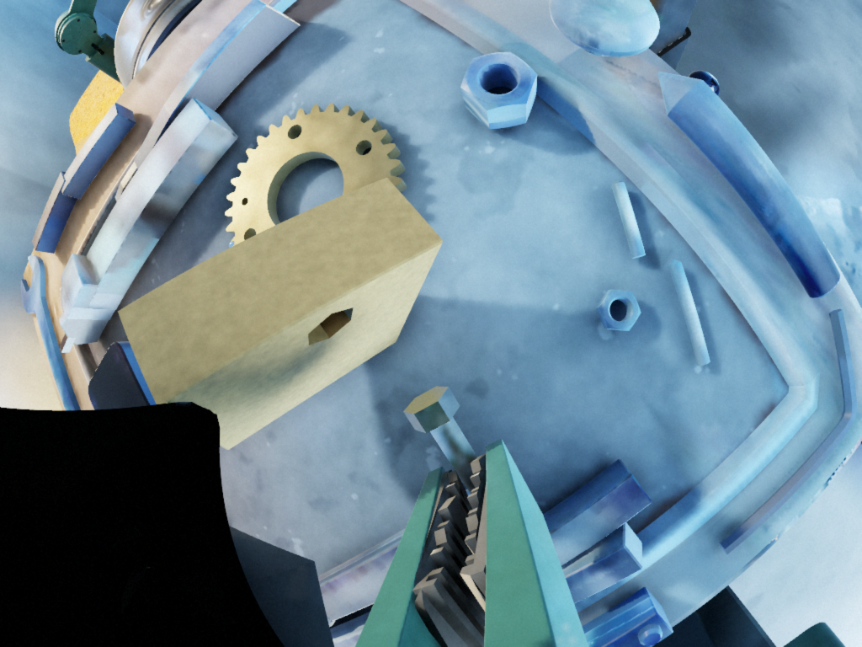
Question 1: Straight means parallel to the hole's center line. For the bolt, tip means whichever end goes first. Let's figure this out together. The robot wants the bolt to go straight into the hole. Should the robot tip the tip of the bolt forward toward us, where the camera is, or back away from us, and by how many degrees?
Back away from us, 21 degrees.
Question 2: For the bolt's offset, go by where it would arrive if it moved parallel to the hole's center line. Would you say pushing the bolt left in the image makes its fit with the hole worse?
No
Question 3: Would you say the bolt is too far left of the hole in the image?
No
